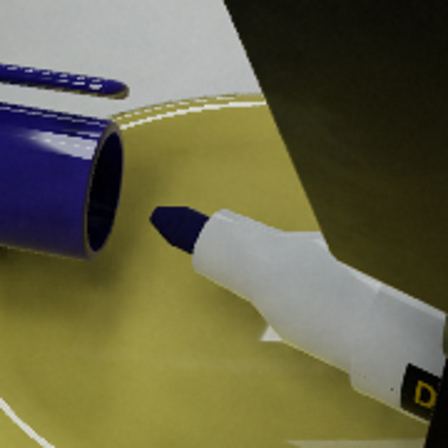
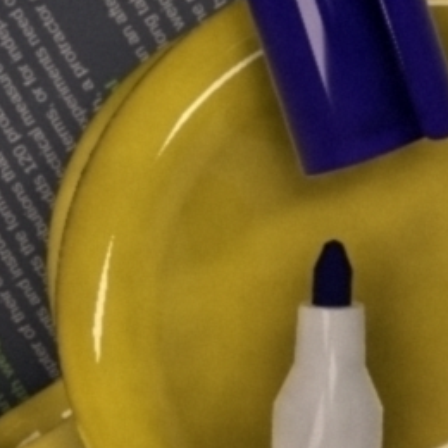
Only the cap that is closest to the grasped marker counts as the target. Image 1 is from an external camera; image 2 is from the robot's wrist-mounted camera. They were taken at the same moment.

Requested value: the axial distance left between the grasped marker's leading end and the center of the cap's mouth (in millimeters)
7.2
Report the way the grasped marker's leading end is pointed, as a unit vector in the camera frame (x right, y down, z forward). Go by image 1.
[-0.88, -0.40, 0.26]
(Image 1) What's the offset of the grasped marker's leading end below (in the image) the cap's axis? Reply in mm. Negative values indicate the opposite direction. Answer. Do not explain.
1.4
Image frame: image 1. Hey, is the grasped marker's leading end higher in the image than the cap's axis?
no
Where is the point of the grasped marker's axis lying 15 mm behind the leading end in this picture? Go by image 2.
(329, 368)
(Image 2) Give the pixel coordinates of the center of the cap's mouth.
(370, 154)
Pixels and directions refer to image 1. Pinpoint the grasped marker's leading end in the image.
(151, 213)
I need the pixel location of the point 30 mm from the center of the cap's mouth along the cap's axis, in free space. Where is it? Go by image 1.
(375, 238)
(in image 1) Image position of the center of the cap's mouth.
(104, 192)
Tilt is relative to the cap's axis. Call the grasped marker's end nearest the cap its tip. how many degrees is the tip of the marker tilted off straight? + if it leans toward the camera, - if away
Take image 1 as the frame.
-14°
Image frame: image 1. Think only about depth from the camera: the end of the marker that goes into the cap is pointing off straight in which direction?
Away from the camera
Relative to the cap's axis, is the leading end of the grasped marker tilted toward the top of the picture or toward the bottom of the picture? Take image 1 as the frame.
up
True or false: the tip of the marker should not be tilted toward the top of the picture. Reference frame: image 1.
True
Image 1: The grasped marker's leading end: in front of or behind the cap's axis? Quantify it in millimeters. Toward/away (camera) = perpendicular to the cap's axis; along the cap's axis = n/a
8.4 mm in front
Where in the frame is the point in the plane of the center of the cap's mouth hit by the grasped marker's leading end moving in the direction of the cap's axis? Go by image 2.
(313, 178)
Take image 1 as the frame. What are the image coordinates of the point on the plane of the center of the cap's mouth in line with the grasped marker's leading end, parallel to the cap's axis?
(83, 201)
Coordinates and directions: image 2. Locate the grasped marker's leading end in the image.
(334, 238)
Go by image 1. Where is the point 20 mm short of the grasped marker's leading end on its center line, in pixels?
(315, 289)
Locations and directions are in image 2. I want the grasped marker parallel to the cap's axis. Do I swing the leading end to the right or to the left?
left
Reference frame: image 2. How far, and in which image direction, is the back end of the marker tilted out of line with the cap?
20° to the left
